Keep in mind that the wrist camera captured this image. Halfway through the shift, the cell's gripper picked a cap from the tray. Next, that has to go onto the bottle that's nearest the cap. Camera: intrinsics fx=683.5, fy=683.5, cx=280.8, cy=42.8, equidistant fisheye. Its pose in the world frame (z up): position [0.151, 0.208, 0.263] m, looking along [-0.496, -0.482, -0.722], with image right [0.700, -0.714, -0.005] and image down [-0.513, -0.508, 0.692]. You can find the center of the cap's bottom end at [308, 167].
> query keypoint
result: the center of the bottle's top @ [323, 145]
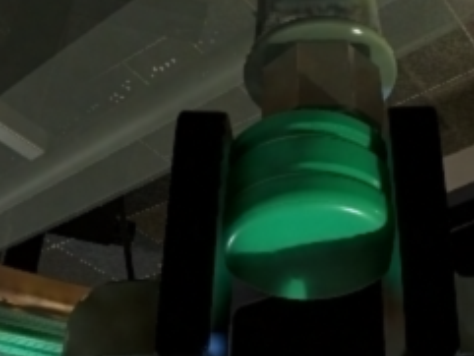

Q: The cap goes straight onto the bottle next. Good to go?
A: Not yet. Swing the cap's rear end 5 degrees further from the camera, pivoting on its leading end. Move the cap 2 mm to the right. Then slide it straight on.
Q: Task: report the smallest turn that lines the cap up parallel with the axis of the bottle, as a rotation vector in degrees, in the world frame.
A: [4, -4, 0]
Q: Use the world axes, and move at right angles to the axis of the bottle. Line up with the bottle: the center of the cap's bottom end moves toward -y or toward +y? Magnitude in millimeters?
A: -y, 1 mm
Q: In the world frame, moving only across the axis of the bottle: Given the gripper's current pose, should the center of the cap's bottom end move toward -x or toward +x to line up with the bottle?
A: +x
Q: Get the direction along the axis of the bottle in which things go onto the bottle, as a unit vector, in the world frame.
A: [0.00, 0.00, -1.00]
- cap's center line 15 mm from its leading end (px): [310, 248]
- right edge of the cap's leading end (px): [391, 164]
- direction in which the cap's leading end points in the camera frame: [0.01, -0.62, 0.78]
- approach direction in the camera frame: [0.00, -0.69, 0.72]
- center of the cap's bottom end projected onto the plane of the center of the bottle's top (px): [307, 147]
